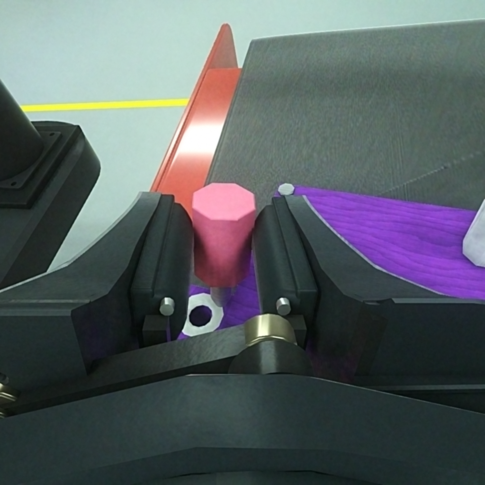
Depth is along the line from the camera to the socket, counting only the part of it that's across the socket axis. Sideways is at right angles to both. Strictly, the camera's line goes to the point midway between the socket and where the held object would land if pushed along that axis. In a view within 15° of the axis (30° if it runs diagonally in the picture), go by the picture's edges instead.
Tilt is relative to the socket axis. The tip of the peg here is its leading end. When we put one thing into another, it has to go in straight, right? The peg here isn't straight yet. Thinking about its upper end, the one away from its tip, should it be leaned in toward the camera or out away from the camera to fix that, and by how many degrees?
In toward the camera, 4.5 degrees.

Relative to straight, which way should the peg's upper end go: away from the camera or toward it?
Its upper end should go toward the camera.

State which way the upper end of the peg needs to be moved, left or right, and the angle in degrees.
Left, 15.8 degrees

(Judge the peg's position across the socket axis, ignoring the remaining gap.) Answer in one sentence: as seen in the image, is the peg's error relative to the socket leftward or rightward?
Its error is rightward.

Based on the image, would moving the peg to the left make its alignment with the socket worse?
No
